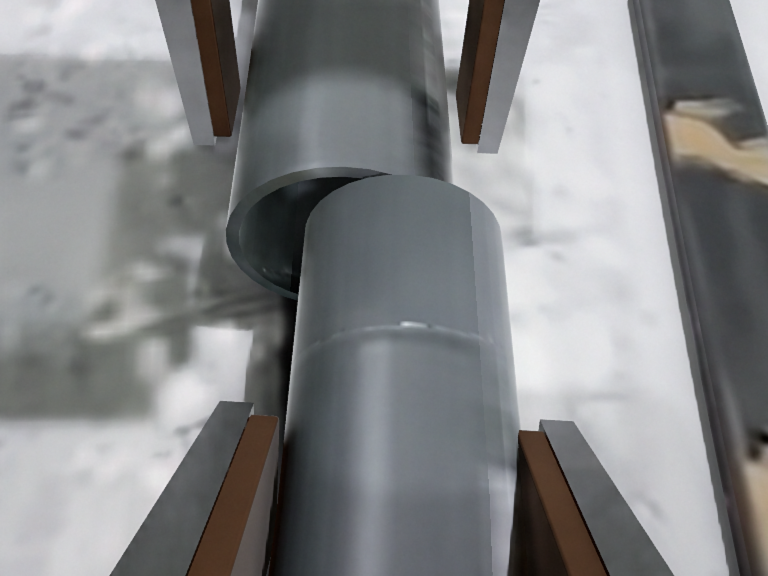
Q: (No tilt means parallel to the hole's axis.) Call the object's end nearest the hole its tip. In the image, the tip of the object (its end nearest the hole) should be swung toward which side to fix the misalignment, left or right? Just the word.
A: left
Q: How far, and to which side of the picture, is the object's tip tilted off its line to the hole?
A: 3° to the right
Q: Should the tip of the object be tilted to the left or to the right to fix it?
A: The tip should be tilted to the left.
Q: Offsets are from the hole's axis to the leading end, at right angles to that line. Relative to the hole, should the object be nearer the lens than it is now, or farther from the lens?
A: Farther
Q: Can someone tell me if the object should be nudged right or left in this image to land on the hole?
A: It should be nudged left.
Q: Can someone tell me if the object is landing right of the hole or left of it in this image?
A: It's landing right of it.
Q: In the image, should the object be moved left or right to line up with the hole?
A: Left
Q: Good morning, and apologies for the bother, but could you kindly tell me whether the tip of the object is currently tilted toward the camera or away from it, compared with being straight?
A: Away
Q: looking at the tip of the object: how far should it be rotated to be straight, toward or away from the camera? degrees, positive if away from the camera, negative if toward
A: -2°
